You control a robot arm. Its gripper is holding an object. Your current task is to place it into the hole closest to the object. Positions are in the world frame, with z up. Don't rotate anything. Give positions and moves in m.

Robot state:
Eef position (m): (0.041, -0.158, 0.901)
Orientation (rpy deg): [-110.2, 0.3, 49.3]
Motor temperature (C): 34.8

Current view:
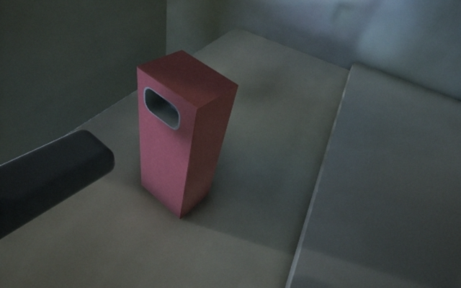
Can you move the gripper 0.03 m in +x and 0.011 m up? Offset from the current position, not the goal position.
(0.030, 0.000, 0.011)
